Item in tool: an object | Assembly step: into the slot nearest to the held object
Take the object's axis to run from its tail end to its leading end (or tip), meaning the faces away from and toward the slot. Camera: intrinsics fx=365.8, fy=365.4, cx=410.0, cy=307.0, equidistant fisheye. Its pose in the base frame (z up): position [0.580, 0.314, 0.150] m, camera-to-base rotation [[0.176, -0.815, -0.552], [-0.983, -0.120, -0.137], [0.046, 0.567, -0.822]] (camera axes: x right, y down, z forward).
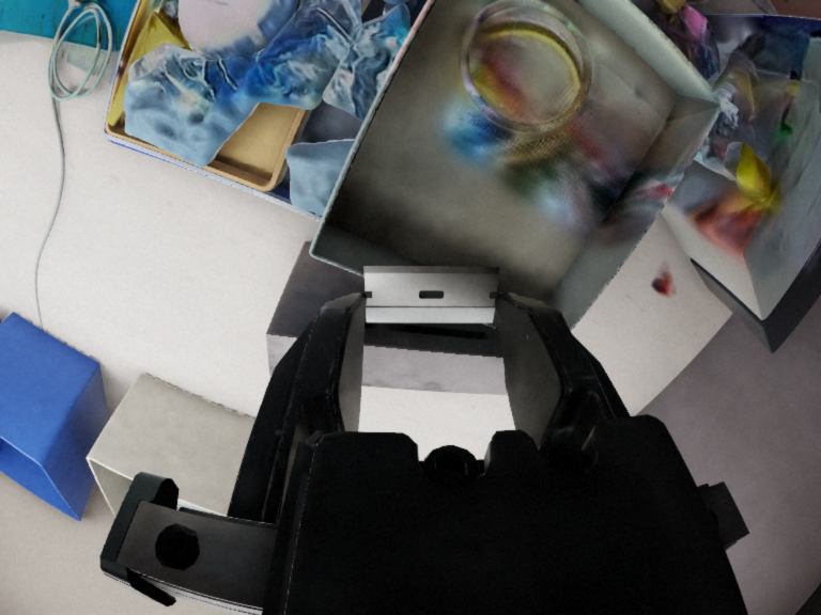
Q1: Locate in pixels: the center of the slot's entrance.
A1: [427, 330]

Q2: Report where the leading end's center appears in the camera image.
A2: [430, 322]

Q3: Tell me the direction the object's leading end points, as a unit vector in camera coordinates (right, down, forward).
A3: [-0.01, 0.84, 0.55]

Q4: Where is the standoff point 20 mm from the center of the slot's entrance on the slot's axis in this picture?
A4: [440, 278]

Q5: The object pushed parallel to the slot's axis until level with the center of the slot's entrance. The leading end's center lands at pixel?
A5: [425, 340]

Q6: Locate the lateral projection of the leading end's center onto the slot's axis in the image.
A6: [431, 313]

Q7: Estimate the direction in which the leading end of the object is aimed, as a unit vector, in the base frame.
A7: [-0.99, -0.16, 0.03]

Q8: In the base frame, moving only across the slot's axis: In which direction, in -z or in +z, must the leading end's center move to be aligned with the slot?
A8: -z

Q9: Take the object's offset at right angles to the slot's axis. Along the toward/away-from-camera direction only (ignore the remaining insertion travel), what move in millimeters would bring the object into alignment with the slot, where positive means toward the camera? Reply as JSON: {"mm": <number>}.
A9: {"mm": -5.4}

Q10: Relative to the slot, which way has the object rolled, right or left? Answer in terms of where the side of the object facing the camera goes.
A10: Left

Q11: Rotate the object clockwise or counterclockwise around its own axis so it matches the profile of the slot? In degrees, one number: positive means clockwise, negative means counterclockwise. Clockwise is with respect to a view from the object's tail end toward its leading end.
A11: -3

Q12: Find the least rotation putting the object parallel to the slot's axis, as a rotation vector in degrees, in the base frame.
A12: [0, -2, -9]

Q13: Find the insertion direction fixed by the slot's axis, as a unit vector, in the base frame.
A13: [-1.00, 0.00, 0.00]

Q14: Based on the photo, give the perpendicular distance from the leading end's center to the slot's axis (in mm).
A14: 5.4
